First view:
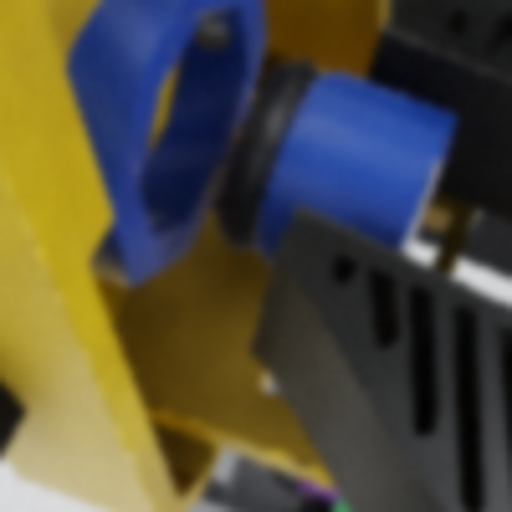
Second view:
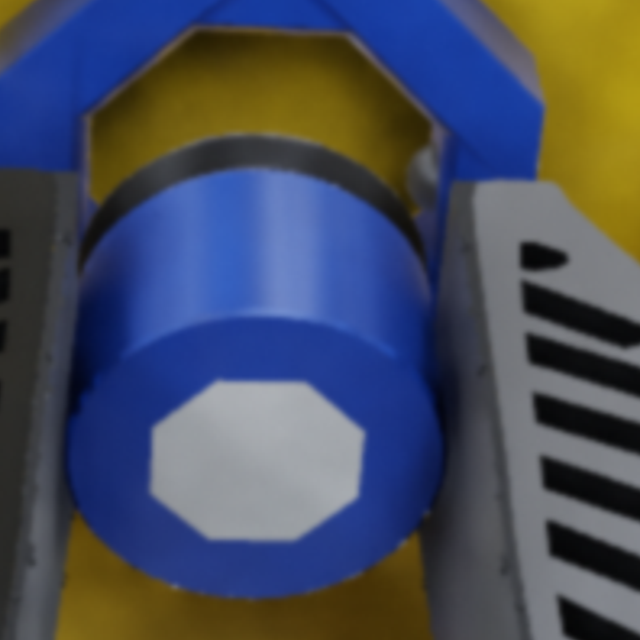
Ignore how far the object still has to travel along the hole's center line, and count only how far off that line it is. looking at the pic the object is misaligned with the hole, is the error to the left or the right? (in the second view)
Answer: to the left
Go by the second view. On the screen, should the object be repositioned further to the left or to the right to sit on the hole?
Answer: It should be repositioned further to the right.
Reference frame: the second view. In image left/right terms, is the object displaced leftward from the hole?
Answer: Yes
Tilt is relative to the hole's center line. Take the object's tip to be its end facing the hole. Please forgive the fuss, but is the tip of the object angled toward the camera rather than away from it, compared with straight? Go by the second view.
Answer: Yes
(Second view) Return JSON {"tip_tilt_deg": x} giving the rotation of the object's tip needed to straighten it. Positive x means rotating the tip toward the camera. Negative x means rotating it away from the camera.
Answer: {"tip_tilt_deg": -6}
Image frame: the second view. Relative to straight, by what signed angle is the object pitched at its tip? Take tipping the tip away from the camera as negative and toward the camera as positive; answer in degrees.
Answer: +6°
